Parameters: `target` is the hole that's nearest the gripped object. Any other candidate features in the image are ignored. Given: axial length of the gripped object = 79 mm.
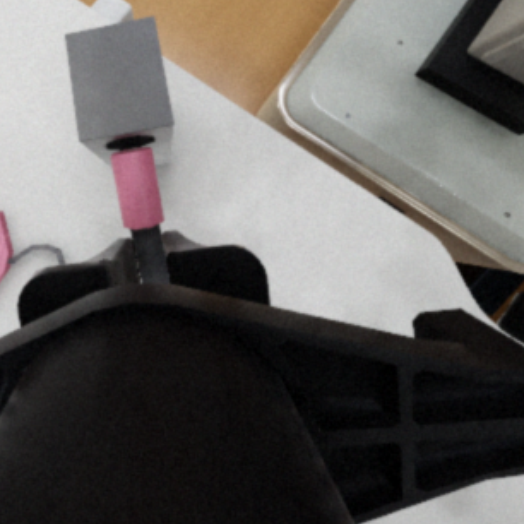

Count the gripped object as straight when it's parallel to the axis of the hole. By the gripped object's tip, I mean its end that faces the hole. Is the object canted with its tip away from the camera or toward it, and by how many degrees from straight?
Tip toward the camera, 16°
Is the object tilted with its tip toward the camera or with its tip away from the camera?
It's tilted 16° with its tip toward the camera.
